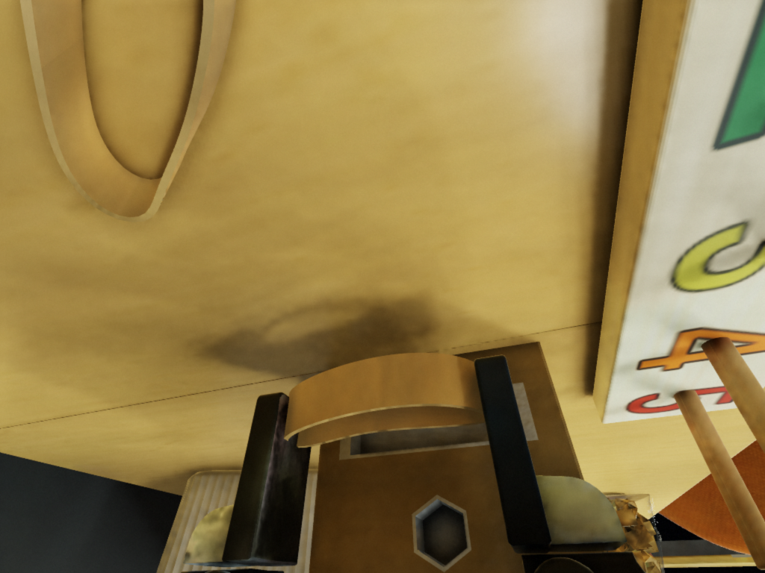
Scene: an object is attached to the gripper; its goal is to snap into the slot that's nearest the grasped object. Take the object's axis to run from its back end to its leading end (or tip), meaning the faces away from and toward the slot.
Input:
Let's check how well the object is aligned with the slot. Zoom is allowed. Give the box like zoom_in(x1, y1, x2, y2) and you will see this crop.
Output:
zoom_in(270, 183, 660, 573)
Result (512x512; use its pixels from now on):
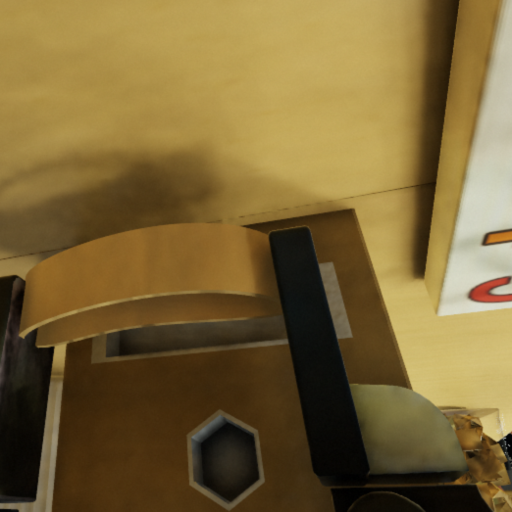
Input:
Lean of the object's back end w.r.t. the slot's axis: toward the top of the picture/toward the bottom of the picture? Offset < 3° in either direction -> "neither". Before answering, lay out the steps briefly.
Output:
Leading end at [153, 301]
10 mm back along its center line: [138, 283]
If it were straight, that would be at [138, 283]
The difference has a component of 0.1 px toward the bottom of the picture
At about 5.04 px/mm, that's 0.1 / 5.04 = 0.0 mm
Its back end leans asin(0.0 / 10) = 0° that way
So: neither
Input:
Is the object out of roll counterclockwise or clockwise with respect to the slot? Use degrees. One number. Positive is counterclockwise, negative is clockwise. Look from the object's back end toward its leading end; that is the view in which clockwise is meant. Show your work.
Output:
Across its leading end, its midline runs from [38, 319] to [282, 282]
Matched to the slot, that would run from [39, 316] to [283, 284]
So it's rolled about 1° counterclockwise
So: 1
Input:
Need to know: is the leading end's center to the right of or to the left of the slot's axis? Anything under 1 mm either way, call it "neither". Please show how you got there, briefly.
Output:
Leading end at [153, 301], slot at [210, 313]
Gap along the axis ≈ 33.2 mm
Pushed straight in, it lands at [191, 346]
Its miss has a component of 21.5 px left
Scale that way ≈ 3.77 px/mm
Offset = 21.5 / 3.77 = 5.7 mm
So: Left
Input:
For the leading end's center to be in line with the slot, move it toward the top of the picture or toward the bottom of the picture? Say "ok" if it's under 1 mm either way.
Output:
Up
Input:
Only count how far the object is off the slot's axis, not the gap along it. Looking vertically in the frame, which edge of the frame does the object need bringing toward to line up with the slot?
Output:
The top edge
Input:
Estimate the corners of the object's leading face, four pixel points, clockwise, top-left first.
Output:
[41, 291], [276, 252], [289, 314], [35, 349]
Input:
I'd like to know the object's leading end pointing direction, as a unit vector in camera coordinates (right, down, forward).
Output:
[0.30, 0.60, 0.74]
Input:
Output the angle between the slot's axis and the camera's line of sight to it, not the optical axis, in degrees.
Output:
21°
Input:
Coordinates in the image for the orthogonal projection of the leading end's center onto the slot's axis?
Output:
[179, 262]
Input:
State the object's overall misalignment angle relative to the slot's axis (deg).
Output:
0°
